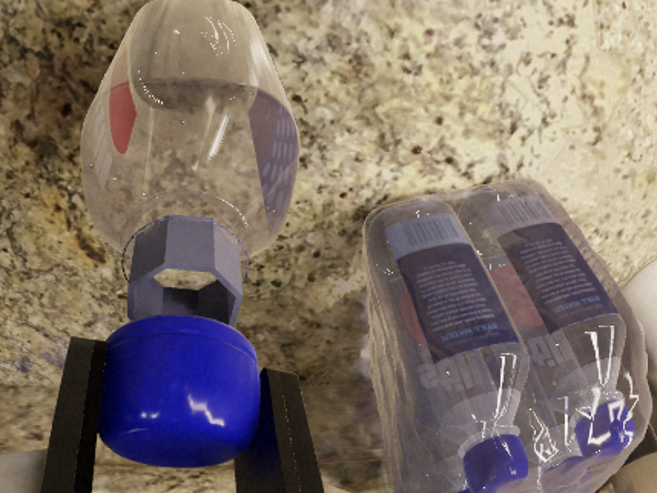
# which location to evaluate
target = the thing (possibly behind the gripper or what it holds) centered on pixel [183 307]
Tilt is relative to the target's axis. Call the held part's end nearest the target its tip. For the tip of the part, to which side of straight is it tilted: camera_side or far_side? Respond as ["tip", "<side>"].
["tip", "camera_side"]
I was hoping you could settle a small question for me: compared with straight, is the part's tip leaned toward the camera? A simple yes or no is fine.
Yes
